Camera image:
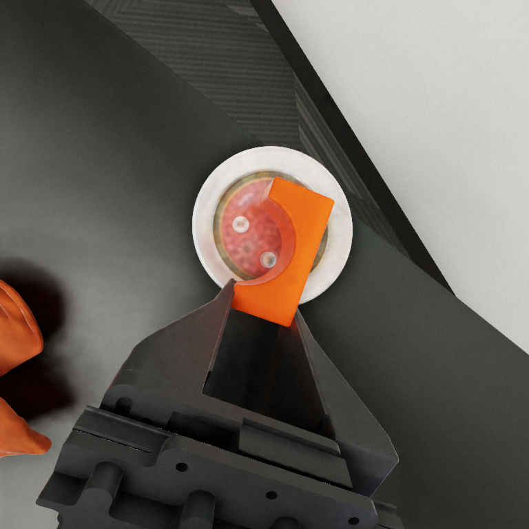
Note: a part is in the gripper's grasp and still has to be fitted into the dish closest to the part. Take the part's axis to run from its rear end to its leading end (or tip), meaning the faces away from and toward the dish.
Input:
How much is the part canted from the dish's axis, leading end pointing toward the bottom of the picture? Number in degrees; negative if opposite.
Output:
-4
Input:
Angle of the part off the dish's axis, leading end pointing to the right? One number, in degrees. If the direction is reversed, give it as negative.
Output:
+1
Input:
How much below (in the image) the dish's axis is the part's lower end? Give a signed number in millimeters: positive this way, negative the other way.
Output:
+14.2
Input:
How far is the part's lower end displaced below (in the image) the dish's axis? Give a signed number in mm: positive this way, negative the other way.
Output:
+14.2
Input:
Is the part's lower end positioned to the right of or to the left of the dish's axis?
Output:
Left
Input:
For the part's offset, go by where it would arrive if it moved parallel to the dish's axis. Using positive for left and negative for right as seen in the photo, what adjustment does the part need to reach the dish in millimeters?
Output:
-3.1 mm
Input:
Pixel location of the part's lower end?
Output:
(271, 253)
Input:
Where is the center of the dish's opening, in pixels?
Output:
(275, 226)
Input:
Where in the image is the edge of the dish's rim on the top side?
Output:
(275, 149)
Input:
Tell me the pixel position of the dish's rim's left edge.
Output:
(195, 224)
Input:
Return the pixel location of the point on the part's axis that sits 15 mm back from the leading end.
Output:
(276, 252)
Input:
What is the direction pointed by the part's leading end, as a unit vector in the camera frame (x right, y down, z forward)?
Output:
[-0.16, -0.02, 0.99]
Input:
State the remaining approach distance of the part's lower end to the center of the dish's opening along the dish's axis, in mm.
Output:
Hard to tell when looking along the axis: about 0 to 8 mm. A side view would settle it.
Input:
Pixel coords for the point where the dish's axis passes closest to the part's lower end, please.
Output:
(276, 226)
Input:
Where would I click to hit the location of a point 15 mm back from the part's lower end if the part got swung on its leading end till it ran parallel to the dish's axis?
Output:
(277, 250)
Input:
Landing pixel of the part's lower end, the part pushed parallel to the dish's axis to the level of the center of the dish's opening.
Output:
(270, 253)
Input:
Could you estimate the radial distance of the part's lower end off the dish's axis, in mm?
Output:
14.5
